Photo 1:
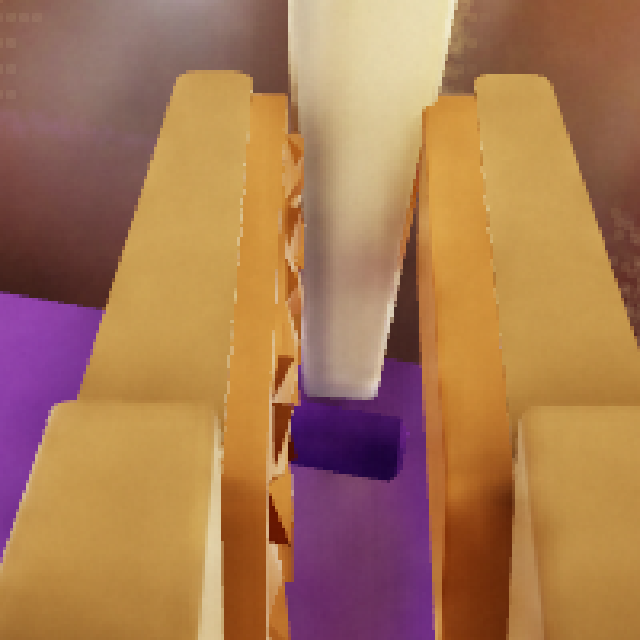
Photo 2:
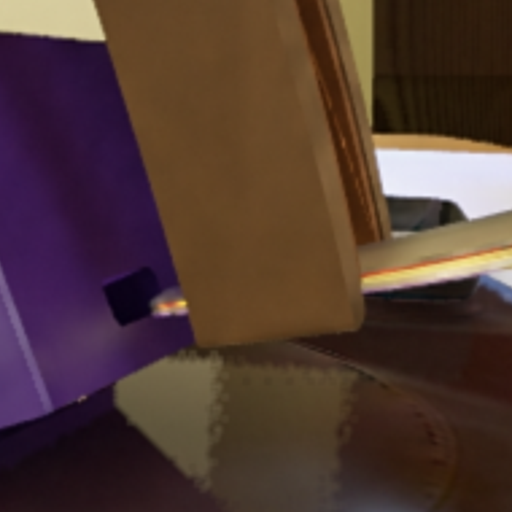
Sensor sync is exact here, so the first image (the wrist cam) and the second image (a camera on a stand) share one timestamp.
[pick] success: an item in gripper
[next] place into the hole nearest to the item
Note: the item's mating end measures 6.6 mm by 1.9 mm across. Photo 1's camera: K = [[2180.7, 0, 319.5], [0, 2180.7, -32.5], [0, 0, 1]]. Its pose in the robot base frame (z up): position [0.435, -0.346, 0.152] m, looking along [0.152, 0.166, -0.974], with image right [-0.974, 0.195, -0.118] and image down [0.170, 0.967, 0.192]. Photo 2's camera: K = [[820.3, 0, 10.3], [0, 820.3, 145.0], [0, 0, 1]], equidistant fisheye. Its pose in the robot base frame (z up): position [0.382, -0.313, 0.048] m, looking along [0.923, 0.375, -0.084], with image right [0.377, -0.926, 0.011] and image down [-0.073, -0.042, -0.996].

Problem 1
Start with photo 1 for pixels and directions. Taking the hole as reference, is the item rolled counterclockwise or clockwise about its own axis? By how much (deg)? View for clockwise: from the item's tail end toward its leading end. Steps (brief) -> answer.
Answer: Across its leading end, its midline runs from [301, 387] to [378, 391]
Matched to the hole, that would run from [301, 383] to [377, 395]
So it's rolled about 9° counterclockwise
=> counterclockwise, 9 degrees
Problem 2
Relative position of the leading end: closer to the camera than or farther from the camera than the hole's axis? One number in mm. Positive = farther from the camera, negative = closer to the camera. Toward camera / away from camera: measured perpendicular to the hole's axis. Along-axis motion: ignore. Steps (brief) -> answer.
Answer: Photo 1: leading end at [339, 389], hole at [328, 437]
Photo 2: leading end at [161, 302], hole at [135, 295]
Let g be the gap along the axis, d the offset away from photo 1's camera, and s the offset to the right in photo 1
s ≈ 0.5 mm
In photo 1 it looks 3.0 mm out along the axis: 0.61 g + 0.79 d = 3.0
In photo 2 it looks 2.1 mm out along the axis: 0.83 g + 0.04 d - 0.56 s = 2.1
Solving: g = 2.8 mm, d = 1.6 mm
=> 1.6
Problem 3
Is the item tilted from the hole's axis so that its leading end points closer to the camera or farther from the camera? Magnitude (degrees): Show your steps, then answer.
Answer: Leading end at [339, 389]
20 mm back along its center line: [361, 115]
If it were straight, that would be at [358, 160]
The difference has a component of 50.7 px farther from the camera
At about 12.53 px/mm, that's 50.7 / 12.53 = 4.0 mm
Its tail end leans asin(4.0 / 20) = 12° that way, so its leading end points closer to the camera
=> closer, 12 degrees
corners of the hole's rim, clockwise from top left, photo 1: [259, 393], [411, 419], [399, 483], [243, 456]
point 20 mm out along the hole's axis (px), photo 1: [345, 215]
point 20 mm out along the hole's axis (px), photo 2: [307, 219]
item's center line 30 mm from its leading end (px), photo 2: [466, 247]
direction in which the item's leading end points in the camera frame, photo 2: [-0.74, 0.23, 0.63]
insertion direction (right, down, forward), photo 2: [-0.67, 0.42, 0.60]
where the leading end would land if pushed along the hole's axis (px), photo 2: [139, 311]
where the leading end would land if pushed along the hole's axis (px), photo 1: [337, 417]
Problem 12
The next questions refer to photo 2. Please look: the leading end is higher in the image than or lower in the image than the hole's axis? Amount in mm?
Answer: lower, 1.6 mm
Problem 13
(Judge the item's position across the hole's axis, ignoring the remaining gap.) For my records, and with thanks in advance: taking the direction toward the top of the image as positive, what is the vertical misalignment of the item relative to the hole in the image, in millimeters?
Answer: -1.6 mm
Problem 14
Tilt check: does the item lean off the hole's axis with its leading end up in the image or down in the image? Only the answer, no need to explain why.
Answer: up
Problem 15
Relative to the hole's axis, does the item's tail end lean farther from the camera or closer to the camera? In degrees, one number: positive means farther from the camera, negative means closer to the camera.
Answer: 1
